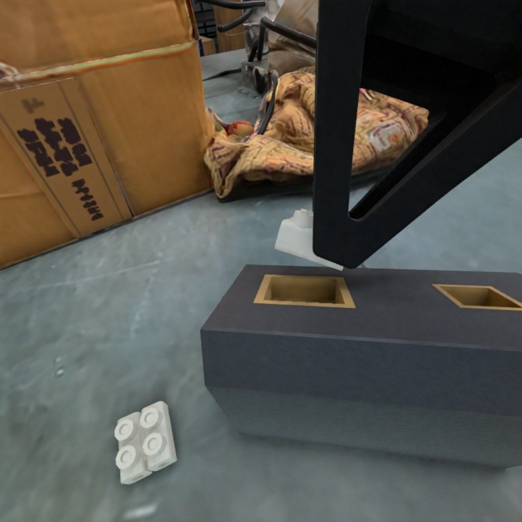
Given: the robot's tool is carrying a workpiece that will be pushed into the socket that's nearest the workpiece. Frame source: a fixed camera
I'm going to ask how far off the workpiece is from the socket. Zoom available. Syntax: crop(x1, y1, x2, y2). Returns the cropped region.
crop(240, 180, 420, 360)
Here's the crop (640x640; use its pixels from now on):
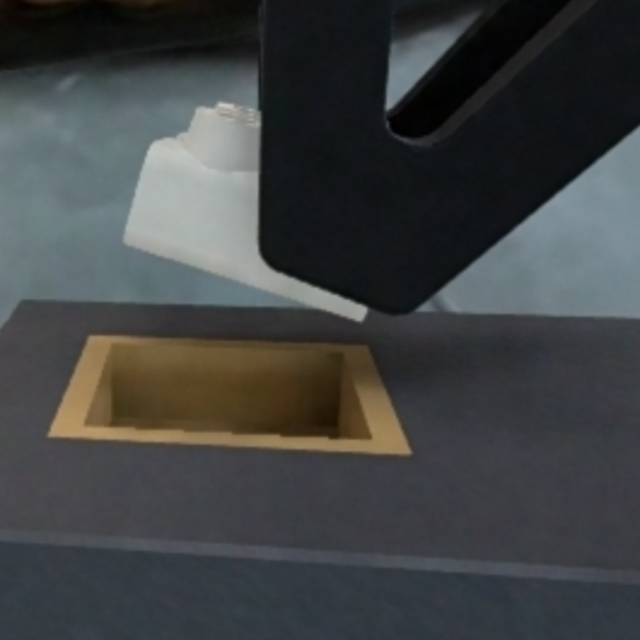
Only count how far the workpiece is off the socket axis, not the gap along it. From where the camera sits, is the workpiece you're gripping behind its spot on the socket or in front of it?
Behind
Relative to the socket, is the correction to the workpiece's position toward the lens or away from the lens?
Toward the lens
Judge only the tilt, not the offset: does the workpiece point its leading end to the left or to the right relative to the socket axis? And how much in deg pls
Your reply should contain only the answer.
Left, 15°
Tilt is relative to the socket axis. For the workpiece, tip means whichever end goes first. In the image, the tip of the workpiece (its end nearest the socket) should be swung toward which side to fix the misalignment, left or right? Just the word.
right
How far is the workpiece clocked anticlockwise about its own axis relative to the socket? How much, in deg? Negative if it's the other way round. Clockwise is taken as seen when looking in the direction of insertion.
-10
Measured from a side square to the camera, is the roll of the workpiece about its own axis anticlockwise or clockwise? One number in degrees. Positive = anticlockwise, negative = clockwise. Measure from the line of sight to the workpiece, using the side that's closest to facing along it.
-4
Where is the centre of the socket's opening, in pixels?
x=225, y=385
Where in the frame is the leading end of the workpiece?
x=252, y=265
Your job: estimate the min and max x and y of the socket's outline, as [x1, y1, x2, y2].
[83, 343, 373, 440]
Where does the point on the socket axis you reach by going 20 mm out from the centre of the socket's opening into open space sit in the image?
x=231, y=181
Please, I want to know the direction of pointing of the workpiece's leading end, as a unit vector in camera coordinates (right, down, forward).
[-0.24, 0.92, 0.30]
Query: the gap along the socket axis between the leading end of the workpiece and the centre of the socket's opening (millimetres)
9 mm
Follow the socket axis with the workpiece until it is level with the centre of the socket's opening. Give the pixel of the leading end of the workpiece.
x=249, y=351
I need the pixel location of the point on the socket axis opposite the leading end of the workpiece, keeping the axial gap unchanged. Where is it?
x=228, y=292
